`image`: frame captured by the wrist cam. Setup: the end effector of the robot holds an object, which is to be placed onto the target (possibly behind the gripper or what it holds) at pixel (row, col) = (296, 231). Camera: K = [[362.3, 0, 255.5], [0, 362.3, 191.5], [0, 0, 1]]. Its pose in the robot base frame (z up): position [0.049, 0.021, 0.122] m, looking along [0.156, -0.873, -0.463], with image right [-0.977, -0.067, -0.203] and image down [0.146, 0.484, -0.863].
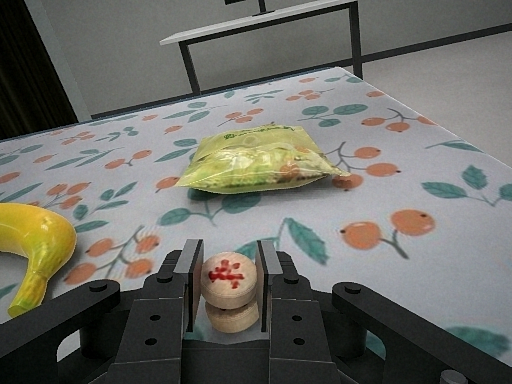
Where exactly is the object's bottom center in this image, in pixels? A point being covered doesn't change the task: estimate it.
[228, 286]
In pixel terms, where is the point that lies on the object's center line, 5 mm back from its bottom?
[228, 278]
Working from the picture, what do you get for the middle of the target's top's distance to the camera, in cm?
16.7 cm
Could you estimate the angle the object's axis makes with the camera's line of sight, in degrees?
40
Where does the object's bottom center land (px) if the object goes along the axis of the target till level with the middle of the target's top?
[232, 297]
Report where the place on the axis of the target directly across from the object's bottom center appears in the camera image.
[228, 286]
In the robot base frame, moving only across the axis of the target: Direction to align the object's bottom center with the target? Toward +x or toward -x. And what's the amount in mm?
0 mm
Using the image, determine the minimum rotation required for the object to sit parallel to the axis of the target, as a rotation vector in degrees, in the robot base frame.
[6, 15, 0]
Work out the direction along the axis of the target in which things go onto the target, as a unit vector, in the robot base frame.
[0.00, 0.00, -1.00]
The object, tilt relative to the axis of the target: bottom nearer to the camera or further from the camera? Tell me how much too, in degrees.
11 degrees further
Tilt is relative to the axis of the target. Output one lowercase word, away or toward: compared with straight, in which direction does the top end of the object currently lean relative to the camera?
toward
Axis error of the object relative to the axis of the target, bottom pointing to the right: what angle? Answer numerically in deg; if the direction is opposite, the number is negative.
-12
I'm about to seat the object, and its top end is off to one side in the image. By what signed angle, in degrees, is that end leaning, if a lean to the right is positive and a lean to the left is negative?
12°
